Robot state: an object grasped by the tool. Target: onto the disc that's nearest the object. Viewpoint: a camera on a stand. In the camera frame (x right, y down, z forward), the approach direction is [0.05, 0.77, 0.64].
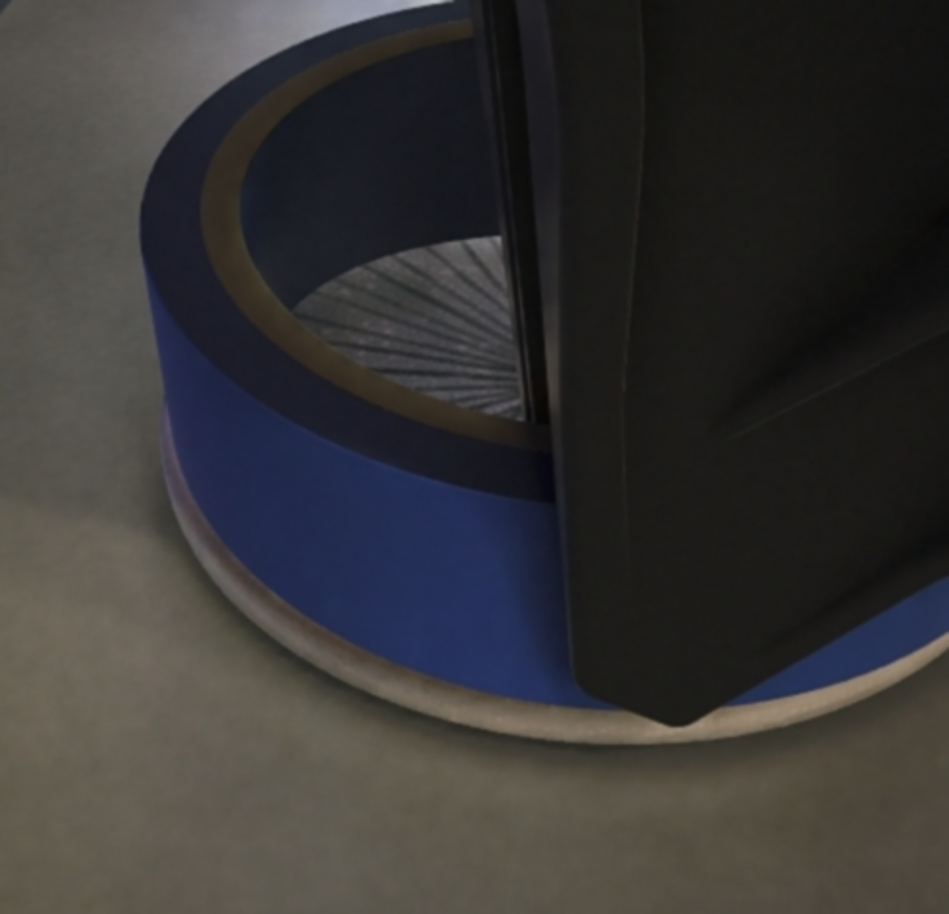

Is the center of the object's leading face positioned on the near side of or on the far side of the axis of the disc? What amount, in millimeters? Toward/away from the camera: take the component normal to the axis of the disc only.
9.2 mm to the near side
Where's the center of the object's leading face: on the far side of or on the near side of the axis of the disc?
near side
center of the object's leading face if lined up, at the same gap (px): (587, 324)
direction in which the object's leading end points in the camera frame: [0.05, 0.76, 0.65]
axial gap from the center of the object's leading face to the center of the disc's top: 8.0 mm
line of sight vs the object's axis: 53 degrees
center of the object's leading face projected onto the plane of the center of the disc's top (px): (582, 425)
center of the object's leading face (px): (587, 370)
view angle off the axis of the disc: 53 degrees
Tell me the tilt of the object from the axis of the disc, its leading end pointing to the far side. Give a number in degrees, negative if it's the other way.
1
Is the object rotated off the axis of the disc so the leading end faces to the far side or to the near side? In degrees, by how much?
1 degree to the far side
